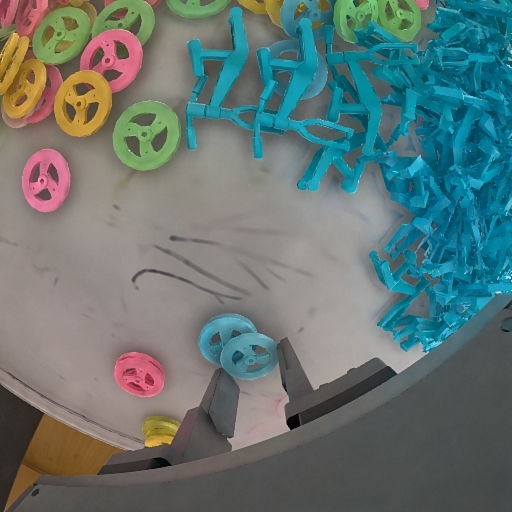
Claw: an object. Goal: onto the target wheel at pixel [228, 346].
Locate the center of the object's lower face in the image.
(249, 354)

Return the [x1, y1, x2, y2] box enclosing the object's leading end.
[221, 331, 278, 374]

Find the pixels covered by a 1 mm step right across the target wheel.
2.0

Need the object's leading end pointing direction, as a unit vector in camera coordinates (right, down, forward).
[-0.14, -0.32, 0.94]

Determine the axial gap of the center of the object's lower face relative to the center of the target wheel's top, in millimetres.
0.7 mm

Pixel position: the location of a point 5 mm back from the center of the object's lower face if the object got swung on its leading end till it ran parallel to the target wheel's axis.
(251, 360)

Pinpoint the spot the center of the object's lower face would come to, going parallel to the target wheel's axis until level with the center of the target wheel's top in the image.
(249, 353)

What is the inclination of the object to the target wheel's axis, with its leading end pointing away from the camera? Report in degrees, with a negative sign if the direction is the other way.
0

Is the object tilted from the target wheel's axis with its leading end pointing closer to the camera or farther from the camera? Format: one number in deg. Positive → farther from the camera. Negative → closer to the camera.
0

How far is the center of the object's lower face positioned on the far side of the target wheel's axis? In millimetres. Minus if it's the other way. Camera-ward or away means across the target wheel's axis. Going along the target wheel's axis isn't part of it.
7.1

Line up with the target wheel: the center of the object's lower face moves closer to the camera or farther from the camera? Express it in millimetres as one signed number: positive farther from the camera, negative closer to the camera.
-7.1
